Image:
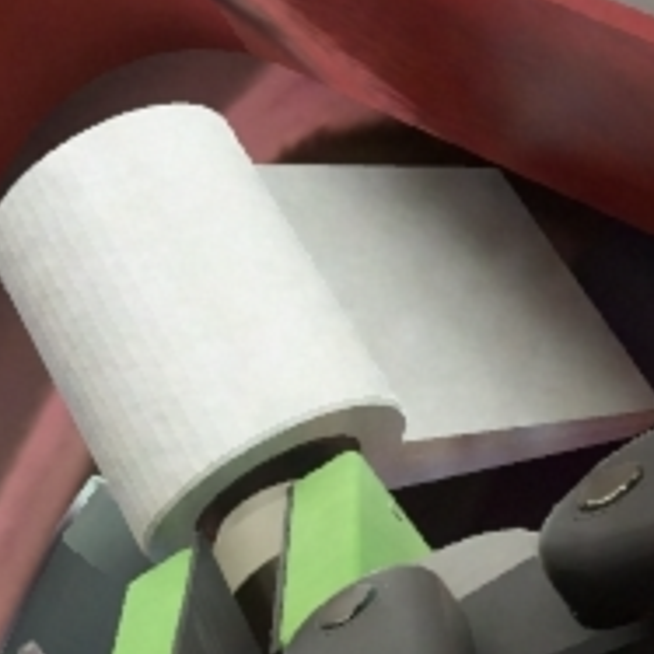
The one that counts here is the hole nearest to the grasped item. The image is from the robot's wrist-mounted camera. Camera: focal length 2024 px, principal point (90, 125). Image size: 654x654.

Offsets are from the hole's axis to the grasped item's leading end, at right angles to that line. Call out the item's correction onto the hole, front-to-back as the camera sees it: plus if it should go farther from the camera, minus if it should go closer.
+2.4 mm

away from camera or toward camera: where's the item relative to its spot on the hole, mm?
toward camera, 2.4 mm

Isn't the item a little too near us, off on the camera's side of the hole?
Yes

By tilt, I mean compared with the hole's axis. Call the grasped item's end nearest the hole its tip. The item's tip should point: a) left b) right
a

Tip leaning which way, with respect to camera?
Away from the camera.

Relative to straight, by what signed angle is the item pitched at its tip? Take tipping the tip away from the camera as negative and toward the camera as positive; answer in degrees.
-6°

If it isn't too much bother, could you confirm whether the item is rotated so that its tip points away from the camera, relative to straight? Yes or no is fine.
Yes

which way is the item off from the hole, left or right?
left
